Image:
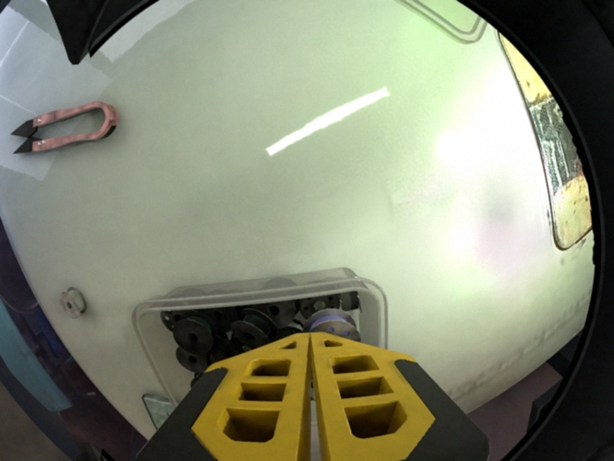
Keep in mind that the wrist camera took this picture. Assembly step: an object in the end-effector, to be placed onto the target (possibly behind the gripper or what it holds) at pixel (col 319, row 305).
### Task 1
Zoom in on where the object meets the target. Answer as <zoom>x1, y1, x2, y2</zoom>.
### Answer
<zoom>220, 260, 360, 400</zoom>
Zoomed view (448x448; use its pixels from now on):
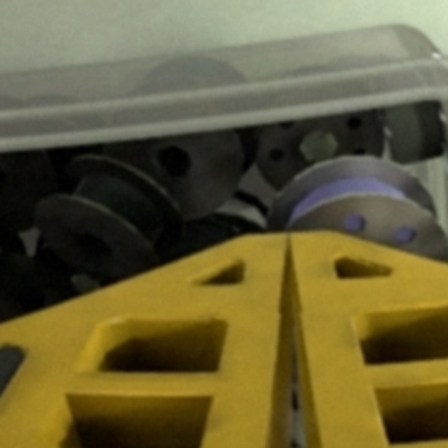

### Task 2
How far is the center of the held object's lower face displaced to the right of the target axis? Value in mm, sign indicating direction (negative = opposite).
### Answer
2.6

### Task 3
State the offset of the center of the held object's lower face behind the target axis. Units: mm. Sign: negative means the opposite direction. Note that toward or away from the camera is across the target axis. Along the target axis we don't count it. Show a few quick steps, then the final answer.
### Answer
Leading end at (351, 230), target at (318, 146)
Gap along the axis ≈ 33.8 mm
Pushed straight on, it lands at (329, 108)
Its miss has a component of 36.8 px toward the viewer
Scale that way ≈ 5.62 px/mm
Offset = 36.8 / 5.62 = 6.5 mm
Final answer: -6.5
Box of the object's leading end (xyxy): [265, 156, 436, 298]
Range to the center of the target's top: 14.2 cm
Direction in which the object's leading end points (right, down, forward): [-0.04, -0.22, 0.98]
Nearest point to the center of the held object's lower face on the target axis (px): (338, 276)
